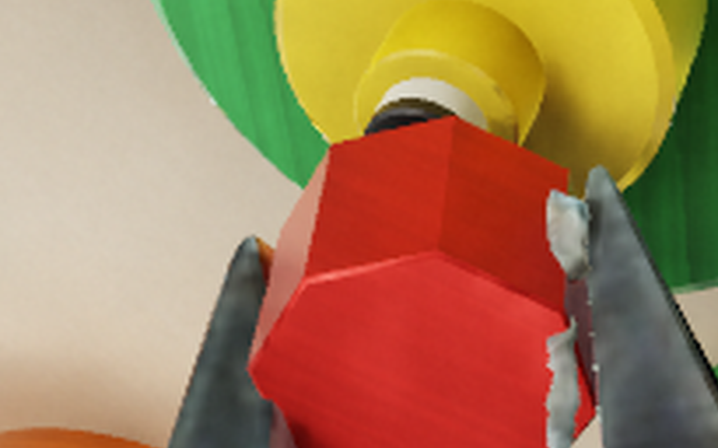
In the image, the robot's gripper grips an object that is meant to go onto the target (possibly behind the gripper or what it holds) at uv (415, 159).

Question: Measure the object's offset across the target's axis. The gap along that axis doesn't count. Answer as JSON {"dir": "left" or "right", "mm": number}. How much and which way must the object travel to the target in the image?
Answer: {"dir": "left", "mm": 4}
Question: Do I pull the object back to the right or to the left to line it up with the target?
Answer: left
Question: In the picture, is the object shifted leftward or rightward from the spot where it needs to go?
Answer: It's shifted rightward.
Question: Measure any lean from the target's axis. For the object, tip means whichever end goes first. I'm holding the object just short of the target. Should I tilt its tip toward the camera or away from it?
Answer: Toward the camera.
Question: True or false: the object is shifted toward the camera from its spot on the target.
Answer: False
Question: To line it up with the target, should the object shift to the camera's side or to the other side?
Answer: the camera's side
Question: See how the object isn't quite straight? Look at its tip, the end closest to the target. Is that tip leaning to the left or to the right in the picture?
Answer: Left
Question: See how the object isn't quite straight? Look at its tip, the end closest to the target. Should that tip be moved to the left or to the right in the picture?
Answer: Right
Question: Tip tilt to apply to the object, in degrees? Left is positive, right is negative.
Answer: -11°
